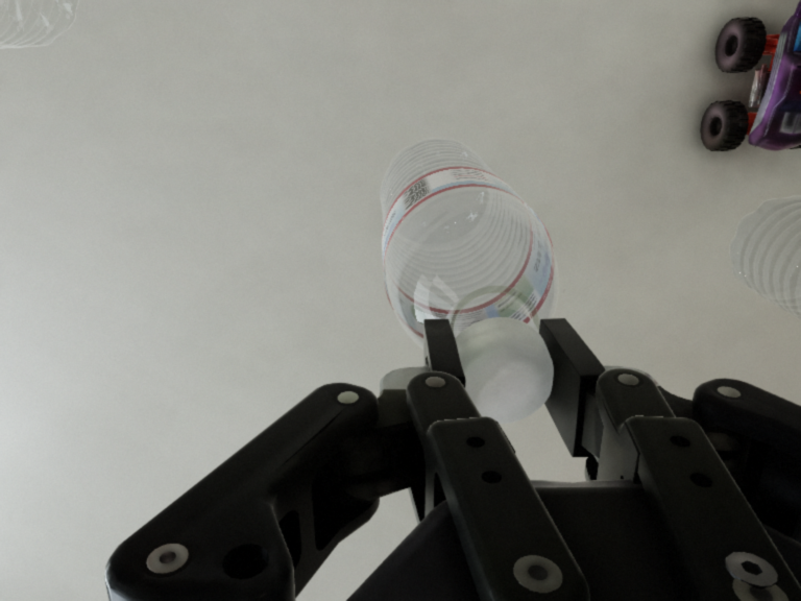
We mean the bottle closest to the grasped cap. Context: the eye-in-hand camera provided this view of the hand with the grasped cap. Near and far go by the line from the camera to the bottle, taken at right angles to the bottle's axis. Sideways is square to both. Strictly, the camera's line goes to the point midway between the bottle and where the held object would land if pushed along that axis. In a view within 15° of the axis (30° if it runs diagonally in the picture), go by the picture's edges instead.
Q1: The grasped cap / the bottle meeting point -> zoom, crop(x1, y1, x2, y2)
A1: crop(410, 230, 590, 410)
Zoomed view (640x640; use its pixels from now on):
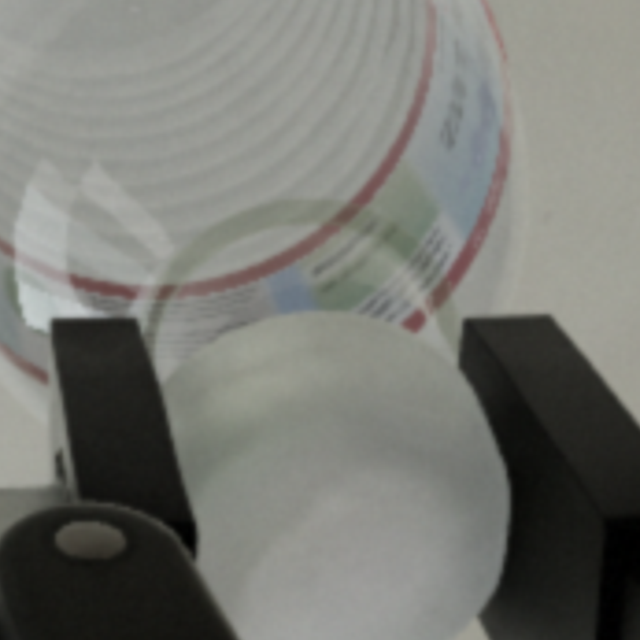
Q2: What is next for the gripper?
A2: Swing the grasped cap's rear end 3 degrees right and 4 degrees towards the camera, pivoting on its leading end. Shift the grasped cap 0.30 cm right and 0.16 cm towards the camera. Then slide it straight on.
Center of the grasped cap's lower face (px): x=305, y=466
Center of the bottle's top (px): x=321, y=408
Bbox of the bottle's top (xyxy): [182, 279, 459, 531]
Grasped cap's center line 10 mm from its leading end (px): x=328, y=539
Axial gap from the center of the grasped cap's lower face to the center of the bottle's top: 0.45 cm
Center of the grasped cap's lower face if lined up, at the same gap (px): x=333, y=434
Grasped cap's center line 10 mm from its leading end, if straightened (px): x=332, y=531
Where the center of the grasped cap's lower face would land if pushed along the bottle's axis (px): x=294, y=439
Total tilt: 5 degrees
